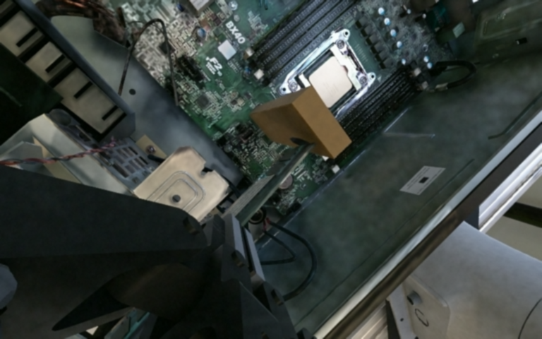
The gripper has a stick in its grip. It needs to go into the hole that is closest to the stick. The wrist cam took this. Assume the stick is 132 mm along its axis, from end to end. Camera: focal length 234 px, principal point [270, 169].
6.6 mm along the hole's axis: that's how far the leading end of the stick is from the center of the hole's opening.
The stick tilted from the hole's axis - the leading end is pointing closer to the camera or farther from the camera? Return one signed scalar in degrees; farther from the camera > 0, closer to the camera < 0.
19.9
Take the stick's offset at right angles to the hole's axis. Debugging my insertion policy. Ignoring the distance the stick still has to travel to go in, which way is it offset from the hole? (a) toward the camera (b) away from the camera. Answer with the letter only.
a
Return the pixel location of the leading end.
[299, 146]
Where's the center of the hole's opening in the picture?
[299, 142]
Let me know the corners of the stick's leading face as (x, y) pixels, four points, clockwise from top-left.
[285, 149], [314, 142], [316, 144], [286, 150]
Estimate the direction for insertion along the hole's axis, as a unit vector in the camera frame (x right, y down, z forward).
[0.73, -0.68, 0.05]
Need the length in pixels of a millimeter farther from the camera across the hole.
0.3
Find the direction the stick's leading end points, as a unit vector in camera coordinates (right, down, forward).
[0.63, -0.67, 0.39]
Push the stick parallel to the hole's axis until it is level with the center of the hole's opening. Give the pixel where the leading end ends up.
[307, 139]
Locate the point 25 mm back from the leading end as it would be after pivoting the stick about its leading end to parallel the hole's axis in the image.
[269, 174]
